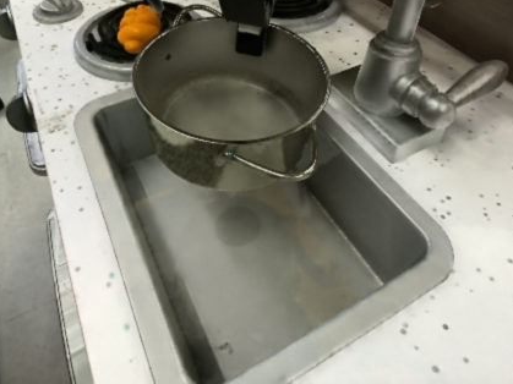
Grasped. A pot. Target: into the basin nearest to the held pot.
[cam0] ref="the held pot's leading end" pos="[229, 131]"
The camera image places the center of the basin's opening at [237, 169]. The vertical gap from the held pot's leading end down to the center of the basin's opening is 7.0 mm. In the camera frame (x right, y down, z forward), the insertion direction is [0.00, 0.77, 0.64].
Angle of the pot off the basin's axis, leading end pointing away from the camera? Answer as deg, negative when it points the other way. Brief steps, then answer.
Leading end at [229, 131]
50 mm back along its center line: [232, 82]
If it were straight, that would be at [227, 80]
The difference has a component of 2.0 px nearer to the camera
At about 0.92 px/mm, that's 2.0 / 0.92 = 2.2 mm
Its back end leans asin(2.2 / 50) = 3° that way, so its leading end points further from the camera
Final answer: +3
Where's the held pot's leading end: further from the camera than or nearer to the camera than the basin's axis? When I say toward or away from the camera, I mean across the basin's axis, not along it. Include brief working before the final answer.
Leading end at [229, 131], basin at [237, 169]
Gap along the axis ≈ 7.0 mm
Pushed straight in, it lands at [229, 138]
Its miss has a component of 32.1 px further from the camera
Scale that way ≈ 1.02 px/mm
Offset = 32.1 / 1.02 = 31.5 mm
Final answer: Further
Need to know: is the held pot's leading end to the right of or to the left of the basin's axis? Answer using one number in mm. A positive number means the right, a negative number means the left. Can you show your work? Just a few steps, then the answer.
Leading end at [229, 131], basin at [237, 169]
Gap along the axis ≈ 7.0 mm
Pushed straight in, it lands at [229, 138]
Its miss has a component of 6.5 px to the left
Scale that way ≈ 1.35 px/mm
Offset = 6.5 / 1.35 = 4.8 mm
Final answer: -4.8
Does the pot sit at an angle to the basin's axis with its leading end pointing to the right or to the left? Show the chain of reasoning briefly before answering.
Leading end at [229, 131]
50 mm back along its center line: [232, 82]
If it were straight, that would be at [227, 80]
The difference has a component of 4.8 px to the right
At about 1.47 px/mm, that's 4.8 / 1.47 = 3.3 mm
Its back end leans asin(3.3 / 50) = 4° that way, so its leading end points to the left
Final answer: Left
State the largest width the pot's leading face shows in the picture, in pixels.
138 px
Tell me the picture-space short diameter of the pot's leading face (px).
102 px
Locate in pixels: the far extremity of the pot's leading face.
[228, 86]
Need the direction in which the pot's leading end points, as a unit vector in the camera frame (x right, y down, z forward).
[-0.07, 0.74, 0.67]
